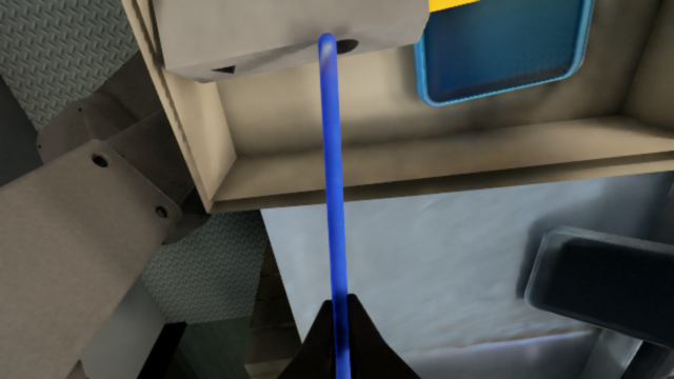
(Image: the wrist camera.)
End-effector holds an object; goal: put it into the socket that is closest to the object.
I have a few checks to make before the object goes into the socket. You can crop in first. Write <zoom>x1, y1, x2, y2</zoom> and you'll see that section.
<zoom>250, 0, 420, 170</zoom>
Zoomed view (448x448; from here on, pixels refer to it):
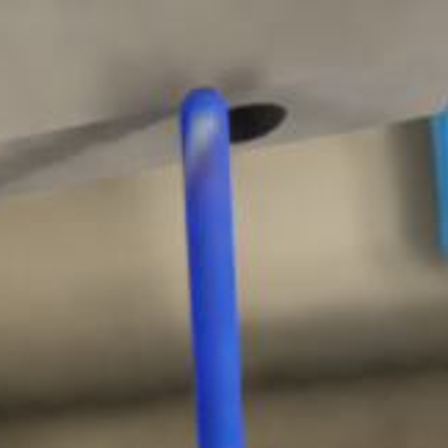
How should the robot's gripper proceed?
Swing the object's tail end 5 degrees to the right, pivoting on its leading end. Shift the object 4.6 mm to the right and 14.0 mm away from the viewer. Then guide it straight in.
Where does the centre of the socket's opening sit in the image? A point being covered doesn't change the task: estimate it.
[243, 125]
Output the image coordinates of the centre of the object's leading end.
[202, 91]
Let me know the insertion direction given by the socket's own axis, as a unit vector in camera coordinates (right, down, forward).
[-0.14, -0.98, -0.11]
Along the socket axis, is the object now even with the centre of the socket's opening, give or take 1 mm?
yes
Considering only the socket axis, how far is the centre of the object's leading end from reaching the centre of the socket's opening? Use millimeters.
0.1 mm
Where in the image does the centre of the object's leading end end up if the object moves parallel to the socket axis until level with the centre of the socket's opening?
[202, 90]
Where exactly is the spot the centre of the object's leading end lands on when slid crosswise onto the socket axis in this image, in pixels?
[243, 126]
